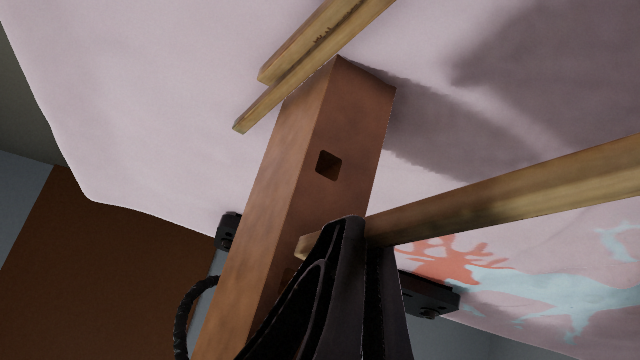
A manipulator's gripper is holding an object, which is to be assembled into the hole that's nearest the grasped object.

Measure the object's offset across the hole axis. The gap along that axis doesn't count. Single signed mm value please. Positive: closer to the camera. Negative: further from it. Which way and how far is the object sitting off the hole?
-1.9
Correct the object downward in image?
Yes
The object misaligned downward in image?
No
